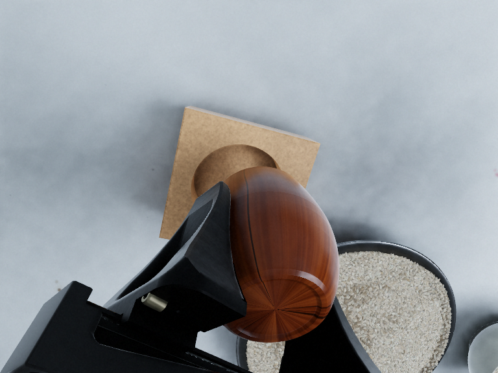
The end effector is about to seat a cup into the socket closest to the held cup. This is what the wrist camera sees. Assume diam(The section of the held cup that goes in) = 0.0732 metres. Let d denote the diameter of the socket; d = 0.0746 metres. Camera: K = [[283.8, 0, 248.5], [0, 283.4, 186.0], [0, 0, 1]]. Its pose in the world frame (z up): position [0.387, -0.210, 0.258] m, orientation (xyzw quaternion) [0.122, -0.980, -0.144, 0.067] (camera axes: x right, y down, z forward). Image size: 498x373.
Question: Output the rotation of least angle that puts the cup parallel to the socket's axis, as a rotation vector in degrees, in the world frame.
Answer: [13, 1, 0]
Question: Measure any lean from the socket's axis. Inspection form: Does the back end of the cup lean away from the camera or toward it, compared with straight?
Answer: The back end leans 12° away from the camera.
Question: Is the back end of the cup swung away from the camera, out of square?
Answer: Yes
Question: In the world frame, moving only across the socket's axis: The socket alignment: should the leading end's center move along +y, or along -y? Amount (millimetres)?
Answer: +y, 2 mm
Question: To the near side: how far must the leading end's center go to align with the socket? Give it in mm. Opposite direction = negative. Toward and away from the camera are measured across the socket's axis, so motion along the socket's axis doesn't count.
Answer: 4
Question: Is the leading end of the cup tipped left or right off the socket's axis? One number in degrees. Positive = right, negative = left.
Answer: 5
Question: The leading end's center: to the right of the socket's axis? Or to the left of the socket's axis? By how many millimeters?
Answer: right, 11 mm
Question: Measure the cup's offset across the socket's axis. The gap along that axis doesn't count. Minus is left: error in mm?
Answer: 11 mm
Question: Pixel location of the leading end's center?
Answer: (259, 207)
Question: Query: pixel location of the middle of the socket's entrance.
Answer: (238, 191)
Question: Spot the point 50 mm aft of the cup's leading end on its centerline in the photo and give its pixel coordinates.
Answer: (267, 259)
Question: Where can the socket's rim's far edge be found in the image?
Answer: (250, 231)
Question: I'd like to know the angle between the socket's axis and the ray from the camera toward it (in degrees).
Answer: 19°
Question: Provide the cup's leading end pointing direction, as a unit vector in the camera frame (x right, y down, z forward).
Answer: [-0.06, -0.50, 0.87]
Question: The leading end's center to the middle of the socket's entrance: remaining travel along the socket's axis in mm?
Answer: 32 mm
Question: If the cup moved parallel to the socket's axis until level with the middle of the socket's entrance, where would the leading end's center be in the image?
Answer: (253, 192)
